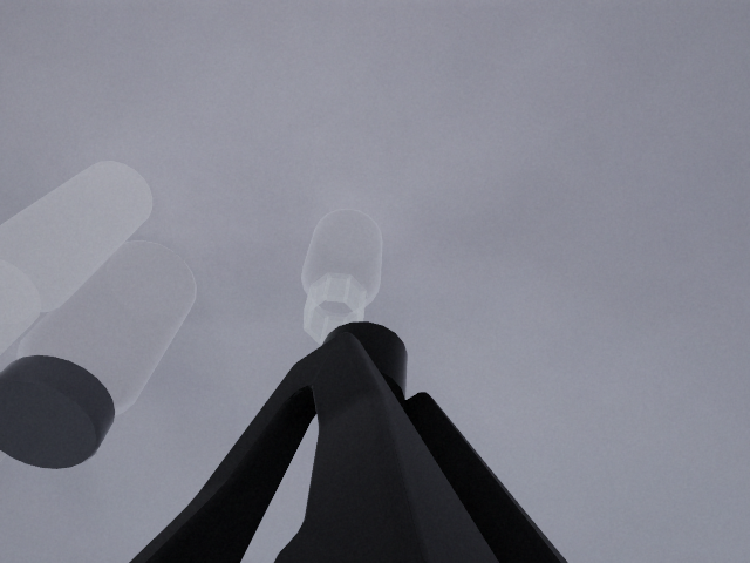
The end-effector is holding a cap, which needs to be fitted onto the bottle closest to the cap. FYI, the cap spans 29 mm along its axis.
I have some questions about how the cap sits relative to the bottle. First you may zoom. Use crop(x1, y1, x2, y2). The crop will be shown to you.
crop(250, 280, 440, 470)
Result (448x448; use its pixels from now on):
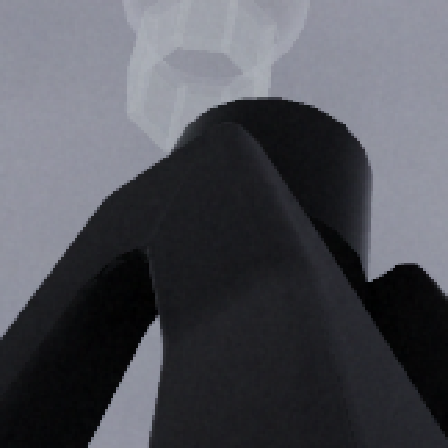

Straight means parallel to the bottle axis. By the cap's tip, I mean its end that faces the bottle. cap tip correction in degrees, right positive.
-2

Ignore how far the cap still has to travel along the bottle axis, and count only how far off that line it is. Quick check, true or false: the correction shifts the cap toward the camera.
True

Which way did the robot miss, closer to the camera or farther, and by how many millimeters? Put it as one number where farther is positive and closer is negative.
+2.8 mm

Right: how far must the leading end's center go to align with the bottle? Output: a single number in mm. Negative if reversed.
-7.7

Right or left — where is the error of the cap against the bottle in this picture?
Right

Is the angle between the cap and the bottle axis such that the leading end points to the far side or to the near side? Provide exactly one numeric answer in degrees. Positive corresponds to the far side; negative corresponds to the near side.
-5
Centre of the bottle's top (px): (196, 97)
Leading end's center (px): (271, 175)
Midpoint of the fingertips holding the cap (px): (269, 241)
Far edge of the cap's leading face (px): (260, 248)
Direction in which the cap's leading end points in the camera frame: [0.09, -0.56, 0.82]
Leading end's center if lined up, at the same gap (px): (189, 140)
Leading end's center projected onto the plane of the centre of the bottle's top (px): (274, 132)
